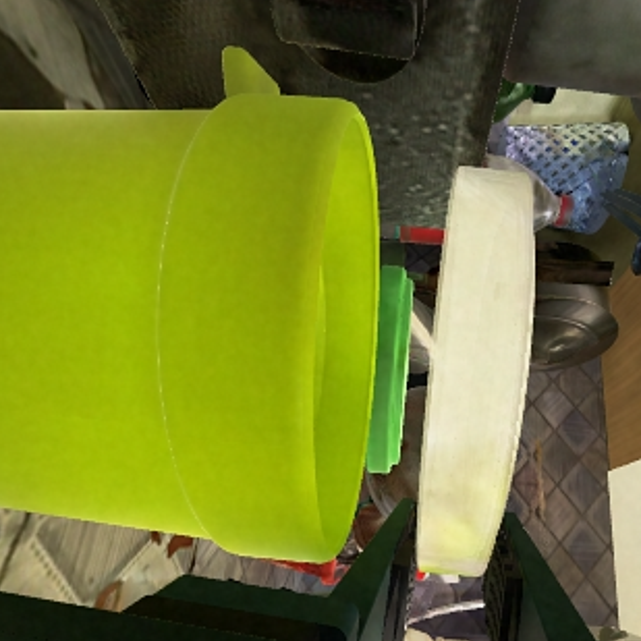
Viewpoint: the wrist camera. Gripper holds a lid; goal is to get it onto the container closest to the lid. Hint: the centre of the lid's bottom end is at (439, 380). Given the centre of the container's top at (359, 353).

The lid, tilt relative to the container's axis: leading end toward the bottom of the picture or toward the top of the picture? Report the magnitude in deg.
0 degrees

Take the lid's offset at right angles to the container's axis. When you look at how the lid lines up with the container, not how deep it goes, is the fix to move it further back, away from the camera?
No

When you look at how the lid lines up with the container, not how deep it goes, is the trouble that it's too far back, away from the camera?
Yes

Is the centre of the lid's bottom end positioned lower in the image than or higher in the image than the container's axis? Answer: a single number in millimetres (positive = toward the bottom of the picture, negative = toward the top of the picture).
6

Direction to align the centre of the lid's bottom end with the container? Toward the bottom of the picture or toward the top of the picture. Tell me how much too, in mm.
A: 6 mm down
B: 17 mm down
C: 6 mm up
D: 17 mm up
C

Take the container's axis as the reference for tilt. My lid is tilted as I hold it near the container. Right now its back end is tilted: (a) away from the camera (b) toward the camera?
b

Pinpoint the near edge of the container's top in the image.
(311, 340)

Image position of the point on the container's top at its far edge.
(375, 358)

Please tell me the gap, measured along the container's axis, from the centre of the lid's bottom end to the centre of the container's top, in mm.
26 mm

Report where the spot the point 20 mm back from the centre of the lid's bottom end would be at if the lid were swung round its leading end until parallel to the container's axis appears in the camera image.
(495, 384)

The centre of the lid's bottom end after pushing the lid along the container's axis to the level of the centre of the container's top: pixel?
(364, 374)
